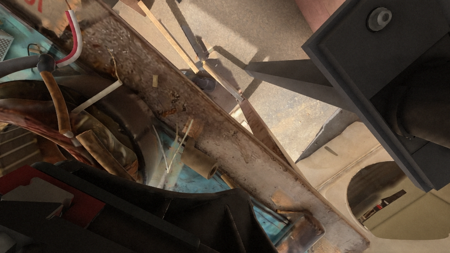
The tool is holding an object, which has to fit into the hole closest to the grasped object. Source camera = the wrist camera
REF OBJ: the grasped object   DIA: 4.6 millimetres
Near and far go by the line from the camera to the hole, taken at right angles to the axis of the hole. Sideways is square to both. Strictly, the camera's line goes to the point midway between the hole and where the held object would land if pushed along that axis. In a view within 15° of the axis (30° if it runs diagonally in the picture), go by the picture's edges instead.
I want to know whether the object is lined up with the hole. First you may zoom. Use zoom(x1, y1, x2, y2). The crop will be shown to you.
zoom(170, 140, 270, 240)
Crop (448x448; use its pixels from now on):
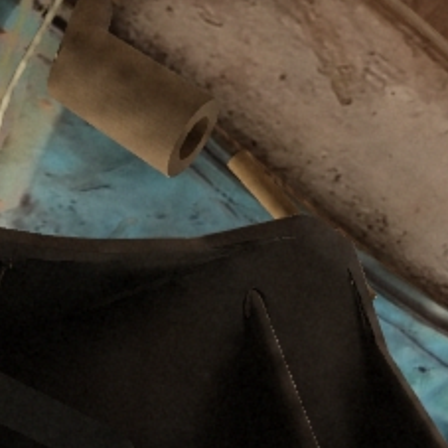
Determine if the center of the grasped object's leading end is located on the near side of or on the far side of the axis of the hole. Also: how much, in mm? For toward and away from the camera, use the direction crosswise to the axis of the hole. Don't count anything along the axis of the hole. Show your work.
Leading end at (236, 158), hole at (194, 138)
Gap along the axis ≈ 7.1 mm
Pushed straight in, it lands at (207, 139)
Its miss has a component of 12.2 px to the far side
Scale that way ≈ 1.48 px/mm
Offset = 12.2 / 1.48 = 8.2 mm
=> far side, 8.2 mm
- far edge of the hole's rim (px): (200, 142)
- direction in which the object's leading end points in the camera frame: [-0.66, -0.61, 0.43]
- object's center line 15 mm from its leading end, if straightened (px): (300, 199)
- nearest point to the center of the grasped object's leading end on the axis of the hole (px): (224, 157)
